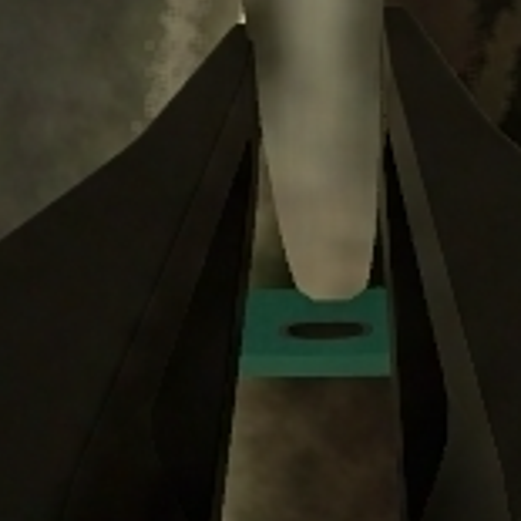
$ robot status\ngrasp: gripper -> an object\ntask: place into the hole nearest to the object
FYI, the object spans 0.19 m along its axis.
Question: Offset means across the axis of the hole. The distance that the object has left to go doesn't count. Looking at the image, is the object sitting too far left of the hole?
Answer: No

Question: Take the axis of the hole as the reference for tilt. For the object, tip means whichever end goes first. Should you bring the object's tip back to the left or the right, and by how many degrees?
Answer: The right, 4°

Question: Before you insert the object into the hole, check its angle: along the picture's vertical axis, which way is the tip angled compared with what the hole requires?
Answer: Down

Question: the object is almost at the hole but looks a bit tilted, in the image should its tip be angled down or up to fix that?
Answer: its tip should be angled up.

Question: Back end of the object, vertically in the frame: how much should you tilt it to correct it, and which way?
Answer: 17°, down
